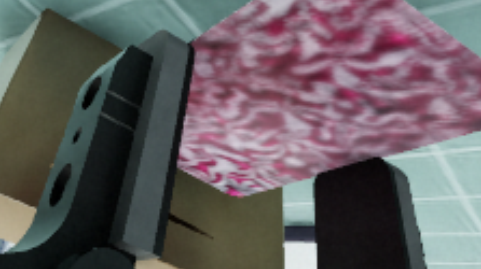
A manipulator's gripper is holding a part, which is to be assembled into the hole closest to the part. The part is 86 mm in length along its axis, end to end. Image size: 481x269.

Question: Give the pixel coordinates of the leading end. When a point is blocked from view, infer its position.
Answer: [160, 159]
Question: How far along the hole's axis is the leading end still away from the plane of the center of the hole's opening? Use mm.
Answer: 14.2 mm
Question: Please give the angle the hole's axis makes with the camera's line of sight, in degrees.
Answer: 33°
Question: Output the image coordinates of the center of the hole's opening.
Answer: [137, 201]
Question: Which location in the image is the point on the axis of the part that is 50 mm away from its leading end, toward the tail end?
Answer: [289, 104]
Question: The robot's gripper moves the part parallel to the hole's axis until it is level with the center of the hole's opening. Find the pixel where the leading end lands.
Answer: [134, 170]
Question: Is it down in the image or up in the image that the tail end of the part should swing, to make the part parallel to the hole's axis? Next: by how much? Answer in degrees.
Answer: Up, 1°
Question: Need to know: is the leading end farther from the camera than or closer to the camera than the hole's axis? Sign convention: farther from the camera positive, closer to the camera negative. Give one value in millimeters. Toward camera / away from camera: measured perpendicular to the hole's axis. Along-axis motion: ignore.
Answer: +2.1
